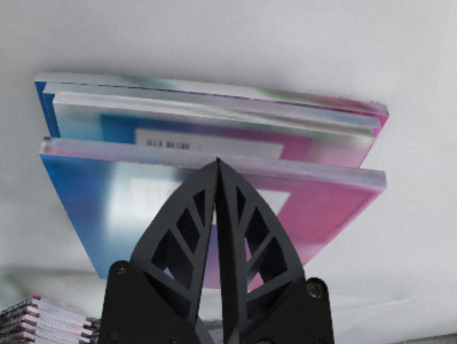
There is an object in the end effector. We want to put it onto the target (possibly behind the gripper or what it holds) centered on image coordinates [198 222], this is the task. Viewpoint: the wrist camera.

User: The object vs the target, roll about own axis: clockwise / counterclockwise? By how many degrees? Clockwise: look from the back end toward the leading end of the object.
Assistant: 1° clockwise

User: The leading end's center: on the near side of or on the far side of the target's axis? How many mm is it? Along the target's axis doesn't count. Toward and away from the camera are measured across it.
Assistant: 11.4 mm to the near side

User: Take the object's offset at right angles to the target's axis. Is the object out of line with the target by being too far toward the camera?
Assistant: Yes

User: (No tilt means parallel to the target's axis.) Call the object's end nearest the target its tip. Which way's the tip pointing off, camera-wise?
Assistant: Toward the camera.

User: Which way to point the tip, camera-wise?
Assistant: Away from the camera.

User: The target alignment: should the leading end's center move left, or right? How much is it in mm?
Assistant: 0.6 mm left

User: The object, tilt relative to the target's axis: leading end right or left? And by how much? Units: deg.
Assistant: 1° left
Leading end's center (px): (198, 237)
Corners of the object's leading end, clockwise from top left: (43, 136), (385, 171), (274, 282), (101, 269)
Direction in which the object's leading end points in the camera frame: [0.03, -0.89, 0.45]
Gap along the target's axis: 16.2 mm
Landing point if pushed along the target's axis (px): (200, 213)
